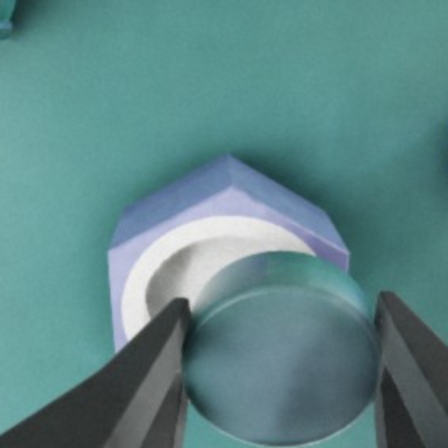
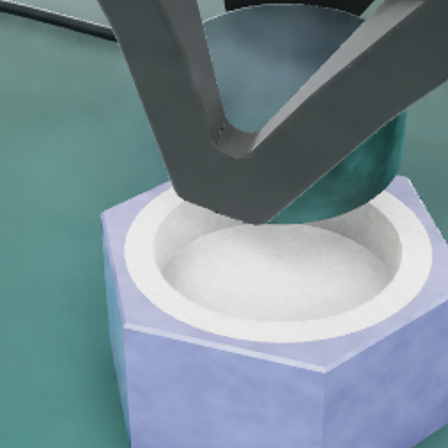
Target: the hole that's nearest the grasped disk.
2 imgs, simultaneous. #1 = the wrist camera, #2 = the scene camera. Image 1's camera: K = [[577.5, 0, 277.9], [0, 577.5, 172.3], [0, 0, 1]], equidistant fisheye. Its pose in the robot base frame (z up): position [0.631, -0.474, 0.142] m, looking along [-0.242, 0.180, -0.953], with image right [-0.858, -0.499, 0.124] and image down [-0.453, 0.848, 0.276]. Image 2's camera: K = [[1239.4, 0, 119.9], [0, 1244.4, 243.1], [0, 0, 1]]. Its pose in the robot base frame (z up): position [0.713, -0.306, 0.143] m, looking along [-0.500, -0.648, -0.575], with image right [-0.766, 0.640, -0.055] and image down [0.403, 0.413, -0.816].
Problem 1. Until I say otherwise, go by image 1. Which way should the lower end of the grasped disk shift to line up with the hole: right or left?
left

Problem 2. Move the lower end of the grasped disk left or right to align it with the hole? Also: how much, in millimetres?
left, 10.6 mm

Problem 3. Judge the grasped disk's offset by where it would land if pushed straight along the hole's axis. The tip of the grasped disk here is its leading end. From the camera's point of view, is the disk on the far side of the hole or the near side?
The near side
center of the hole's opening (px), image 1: [228, 316]
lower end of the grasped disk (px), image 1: [281, 333]
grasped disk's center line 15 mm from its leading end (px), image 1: [281, 375]
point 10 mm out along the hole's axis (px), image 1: [231, 339]
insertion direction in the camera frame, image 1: [-0.12, -0.28, 0.95]
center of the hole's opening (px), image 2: [276, 244]
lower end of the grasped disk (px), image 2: [281, 147]
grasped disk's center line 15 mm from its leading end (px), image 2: [281, 69]
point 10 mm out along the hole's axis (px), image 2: [277, 191]
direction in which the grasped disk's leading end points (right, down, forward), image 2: [0.09, 0.74, 0.67]
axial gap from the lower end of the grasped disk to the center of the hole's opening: 11.7 mm
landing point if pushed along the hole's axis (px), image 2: [280, 207]
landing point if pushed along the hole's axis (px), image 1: [274, 306]

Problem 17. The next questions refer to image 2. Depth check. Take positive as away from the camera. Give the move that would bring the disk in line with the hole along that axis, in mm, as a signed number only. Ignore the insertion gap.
-10.6

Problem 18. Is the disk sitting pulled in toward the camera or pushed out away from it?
Pushed out away from the camera, 10.6 mm.
